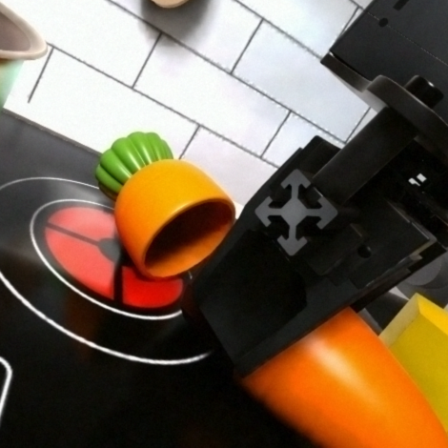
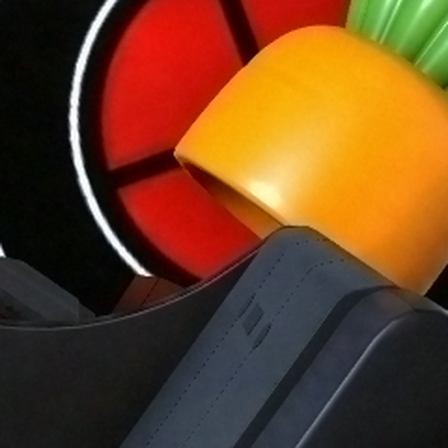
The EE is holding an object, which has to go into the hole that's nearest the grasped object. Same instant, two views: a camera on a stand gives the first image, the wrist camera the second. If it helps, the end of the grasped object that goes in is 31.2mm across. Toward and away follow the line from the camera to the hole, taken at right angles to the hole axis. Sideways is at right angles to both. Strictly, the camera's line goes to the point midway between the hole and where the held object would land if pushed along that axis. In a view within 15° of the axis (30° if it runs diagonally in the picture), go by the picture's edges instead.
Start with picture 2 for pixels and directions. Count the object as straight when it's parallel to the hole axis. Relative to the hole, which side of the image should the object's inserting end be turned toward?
Right
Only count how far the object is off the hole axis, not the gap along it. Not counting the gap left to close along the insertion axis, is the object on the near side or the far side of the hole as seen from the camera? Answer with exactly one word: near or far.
far
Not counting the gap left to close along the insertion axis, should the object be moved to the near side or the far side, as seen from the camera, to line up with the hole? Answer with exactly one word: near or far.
near
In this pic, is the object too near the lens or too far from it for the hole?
Too far
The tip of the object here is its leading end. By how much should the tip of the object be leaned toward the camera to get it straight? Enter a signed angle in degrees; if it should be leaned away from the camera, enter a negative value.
10°
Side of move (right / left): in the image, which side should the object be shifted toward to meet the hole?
Left
